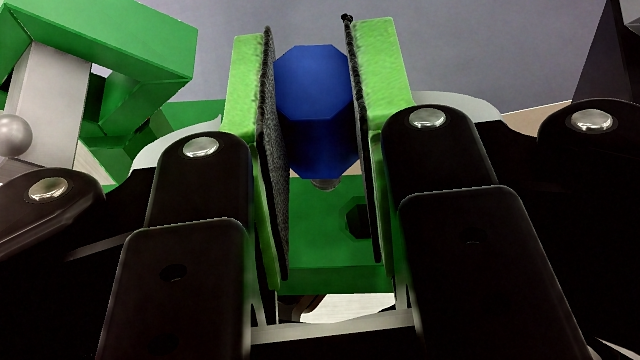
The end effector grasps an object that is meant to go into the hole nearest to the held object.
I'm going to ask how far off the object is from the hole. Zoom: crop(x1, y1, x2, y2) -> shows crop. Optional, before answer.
crop(290, 80, 480, 270)
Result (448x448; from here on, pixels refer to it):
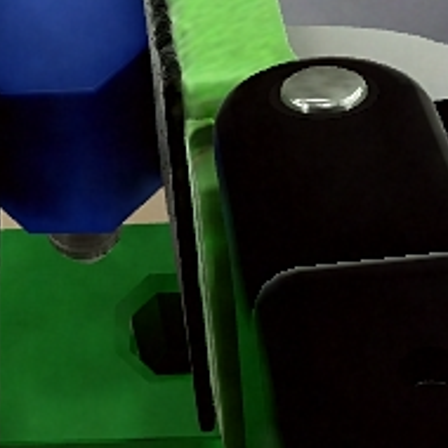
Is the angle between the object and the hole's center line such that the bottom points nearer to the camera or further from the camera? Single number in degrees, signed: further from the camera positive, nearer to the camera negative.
-1
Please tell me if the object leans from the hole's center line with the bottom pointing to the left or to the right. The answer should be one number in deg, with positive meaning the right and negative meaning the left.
-3
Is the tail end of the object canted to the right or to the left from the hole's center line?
right
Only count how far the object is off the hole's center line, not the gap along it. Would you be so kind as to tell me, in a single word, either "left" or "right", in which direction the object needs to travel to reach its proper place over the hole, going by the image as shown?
right
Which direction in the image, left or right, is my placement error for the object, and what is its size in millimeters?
Left, 6.3 mm
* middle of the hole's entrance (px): [173, 327]
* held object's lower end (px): [87, 246]
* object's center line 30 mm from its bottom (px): [59, 63]
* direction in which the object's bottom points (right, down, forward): [0.08, 0.47, 0.88]
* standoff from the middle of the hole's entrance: 20.8 mm
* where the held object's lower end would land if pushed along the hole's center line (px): [111, 335]
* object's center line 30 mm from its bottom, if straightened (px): [40, 73]
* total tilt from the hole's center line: 3°
